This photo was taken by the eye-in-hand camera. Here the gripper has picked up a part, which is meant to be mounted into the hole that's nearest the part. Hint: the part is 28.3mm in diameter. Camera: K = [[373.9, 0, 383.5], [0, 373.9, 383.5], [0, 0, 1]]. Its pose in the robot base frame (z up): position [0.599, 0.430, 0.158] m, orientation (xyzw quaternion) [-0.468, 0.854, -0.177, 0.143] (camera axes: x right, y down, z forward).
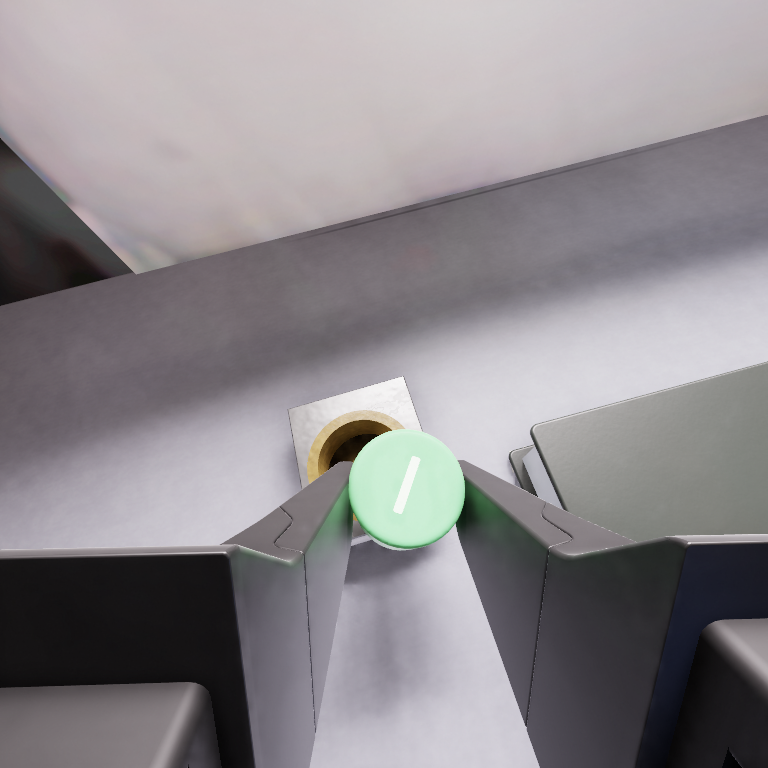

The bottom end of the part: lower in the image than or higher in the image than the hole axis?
Lower
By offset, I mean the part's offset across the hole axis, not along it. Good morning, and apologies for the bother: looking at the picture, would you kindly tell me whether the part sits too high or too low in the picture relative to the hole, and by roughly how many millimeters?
Too low, by 16.0 mm
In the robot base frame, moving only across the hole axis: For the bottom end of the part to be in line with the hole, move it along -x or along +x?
+x
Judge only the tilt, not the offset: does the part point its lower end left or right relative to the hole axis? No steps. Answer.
Left
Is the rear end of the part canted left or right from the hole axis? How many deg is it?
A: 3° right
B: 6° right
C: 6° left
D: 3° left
B
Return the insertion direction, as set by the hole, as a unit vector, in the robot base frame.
[0.00, 0.00, -1.00]
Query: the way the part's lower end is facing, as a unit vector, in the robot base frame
[0.07, 0.07, -1.00]
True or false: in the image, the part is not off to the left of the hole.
True
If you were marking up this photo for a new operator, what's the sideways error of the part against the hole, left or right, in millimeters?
Right, 14.3 mm
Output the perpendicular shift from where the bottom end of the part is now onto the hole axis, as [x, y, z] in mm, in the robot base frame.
[21.2, 3.9, 0.0]
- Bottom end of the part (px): [400, 500]
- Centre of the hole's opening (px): [361, 461]
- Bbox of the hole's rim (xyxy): [317, 419, 406, 508]
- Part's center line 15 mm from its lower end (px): [403, 492]
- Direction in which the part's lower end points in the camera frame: [-0.02, 0.42, 0.91]
